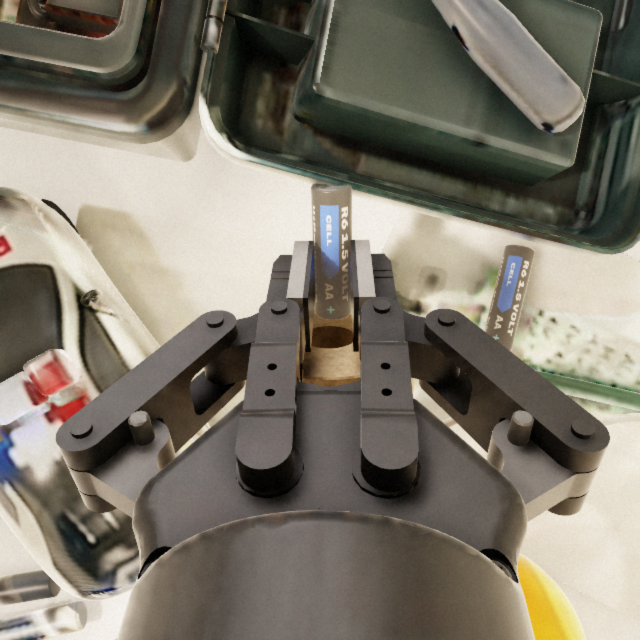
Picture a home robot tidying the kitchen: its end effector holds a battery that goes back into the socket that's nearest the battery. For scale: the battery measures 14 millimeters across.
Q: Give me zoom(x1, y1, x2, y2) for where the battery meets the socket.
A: zoom(190, 160, 430, 400)
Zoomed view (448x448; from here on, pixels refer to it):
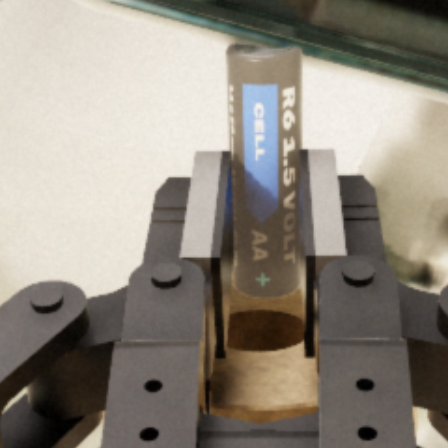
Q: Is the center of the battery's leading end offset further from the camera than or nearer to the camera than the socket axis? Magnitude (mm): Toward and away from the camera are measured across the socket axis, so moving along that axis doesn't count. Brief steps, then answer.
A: Leading end at [267, 288], socket at [259, 330]
Gap along the axis ≈ 5.5 mm
Pushed straight in, it lands at [267, 313]
Its miss has a component of 16.4 px further from the camera
Scale that way ≈ 2.04 px/mm
Offset = 16.4 / 2.04 = 8.0 mm
Answer: 8.0 mm further
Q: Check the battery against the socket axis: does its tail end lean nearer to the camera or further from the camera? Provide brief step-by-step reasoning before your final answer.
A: Leading end at [267, 288]
30 mm back along its center line: [265, 147]
If it were straight, that would be at [266, 144]
The difference has a component of 2.7 px nearer to the camera
At about 1.38 px/mm, that's 2.7 / 1.38 = 2.0 mm
Its tail end leans asin(2.0 / 30) = 4° that way, so its leading end points further from the camera
Answer: Nearer
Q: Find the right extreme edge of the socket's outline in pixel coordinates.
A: [309, 329]
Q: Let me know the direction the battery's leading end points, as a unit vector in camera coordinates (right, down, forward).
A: [0.02, 0.89, 0.45]
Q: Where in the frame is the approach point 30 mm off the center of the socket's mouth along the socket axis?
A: [258, 184]
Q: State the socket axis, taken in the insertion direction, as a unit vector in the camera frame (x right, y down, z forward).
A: [0.01, 0.92, 0.39]
